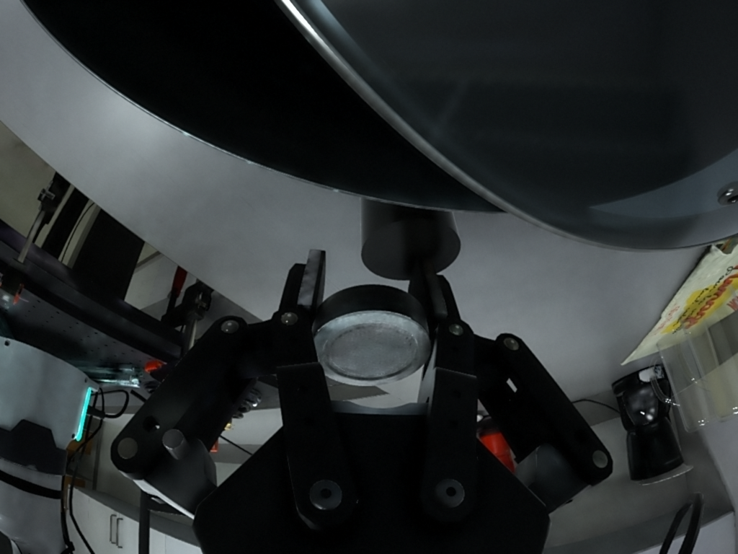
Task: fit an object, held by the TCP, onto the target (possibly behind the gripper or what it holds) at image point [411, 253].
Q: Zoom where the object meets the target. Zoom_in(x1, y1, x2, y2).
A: zoom_in(250, 110, 620, 480)
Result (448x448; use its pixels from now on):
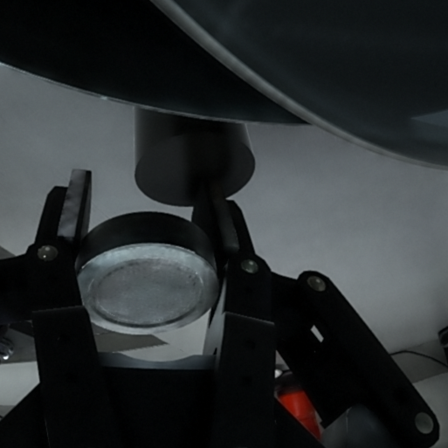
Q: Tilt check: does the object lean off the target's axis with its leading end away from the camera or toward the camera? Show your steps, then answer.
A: Leading end at (144, 262)
10 mm back along its center line: (146, 288)
If it were straight, that would be at (146, 293)
The difference has a component of 3.5 px toward the camera
At about 1.33 px/mm, that's 3.5 / 1.33 = 2.6 mm
Its tail end leans asin(2.6 / 10) = 15° that way, so its leading end points away from the camera
Answer: Away
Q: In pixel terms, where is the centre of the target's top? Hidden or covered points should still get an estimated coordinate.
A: (195, 174)
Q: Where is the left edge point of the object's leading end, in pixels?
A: (77, 268)
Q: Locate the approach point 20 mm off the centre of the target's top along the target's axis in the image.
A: (202, 225)
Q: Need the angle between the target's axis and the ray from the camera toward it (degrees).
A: 53 deg
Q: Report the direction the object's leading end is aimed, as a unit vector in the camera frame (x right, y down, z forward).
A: [-0.04, -0.65, 0.76]
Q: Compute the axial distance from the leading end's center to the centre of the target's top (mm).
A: 30.6 mm
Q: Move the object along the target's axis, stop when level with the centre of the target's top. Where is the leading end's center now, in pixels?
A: (141, 179)
